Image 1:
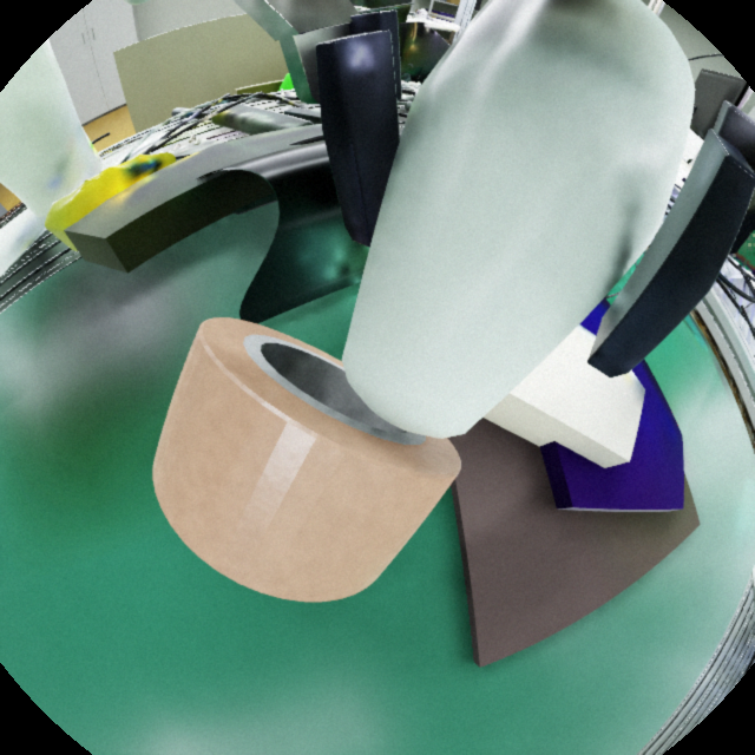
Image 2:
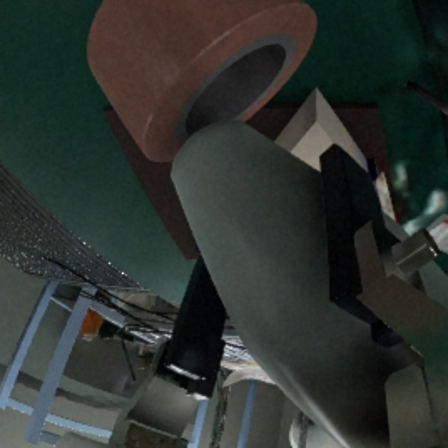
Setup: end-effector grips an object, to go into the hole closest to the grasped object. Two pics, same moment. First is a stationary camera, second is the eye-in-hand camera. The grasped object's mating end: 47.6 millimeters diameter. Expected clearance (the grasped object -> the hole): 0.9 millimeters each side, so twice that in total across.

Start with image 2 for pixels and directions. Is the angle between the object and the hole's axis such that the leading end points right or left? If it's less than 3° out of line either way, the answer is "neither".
neither
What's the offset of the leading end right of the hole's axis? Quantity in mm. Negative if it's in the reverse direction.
-23
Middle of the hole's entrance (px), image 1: (337, 384)
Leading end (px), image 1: (388, 418)
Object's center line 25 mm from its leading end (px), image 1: (443, 328)
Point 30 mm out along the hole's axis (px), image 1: (389, 293)
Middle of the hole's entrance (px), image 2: (238, 92)
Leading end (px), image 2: (197, 136)
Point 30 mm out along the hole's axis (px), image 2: (289, 151)
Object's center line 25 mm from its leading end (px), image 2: (237, 187)
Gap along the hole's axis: 3 mm
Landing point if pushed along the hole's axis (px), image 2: (193, 131)
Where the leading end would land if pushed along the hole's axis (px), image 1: (383, 427)
